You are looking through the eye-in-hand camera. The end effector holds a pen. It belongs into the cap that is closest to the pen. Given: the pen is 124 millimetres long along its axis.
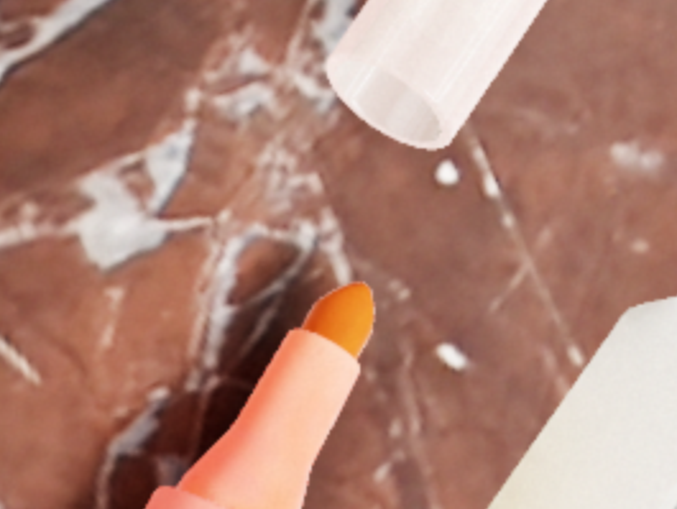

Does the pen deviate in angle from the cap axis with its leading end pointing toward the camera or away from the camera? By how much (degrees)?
1° toward
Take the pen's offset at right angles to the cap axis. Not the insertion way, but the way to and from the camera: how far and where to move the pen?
1.8 mm closer to the camera
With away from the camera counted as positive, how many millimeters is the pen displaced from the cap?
1.8 mm
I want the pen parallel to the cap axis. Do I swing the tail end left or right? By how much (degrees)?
4° left
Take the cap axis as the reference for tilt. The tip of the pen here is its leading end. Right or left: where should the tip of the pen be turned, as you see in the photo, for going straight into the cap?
right
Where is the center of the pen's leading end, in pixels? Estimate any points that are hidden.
(359, 288)
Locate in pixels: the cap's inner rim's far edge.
(375, 122)
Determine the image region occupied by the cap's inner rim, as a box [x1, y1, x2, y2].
[338, 63, 438, 139]
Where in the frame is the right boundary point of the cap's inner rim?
(436, 135)
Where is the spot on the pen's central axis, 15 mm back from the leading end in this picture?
(285, 422)
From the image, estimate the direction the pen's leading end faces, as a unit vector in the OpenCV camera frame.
[0.45, -0.83, 0.33]
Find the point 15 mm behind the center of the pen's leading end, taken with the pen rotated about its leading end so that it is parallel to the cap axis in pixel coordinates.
(275, 415)
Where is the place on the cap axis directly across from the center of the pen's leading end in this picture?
(295, 238)
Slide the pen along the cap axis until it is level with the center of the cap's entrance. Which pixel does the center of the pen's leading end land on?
(449, 152)
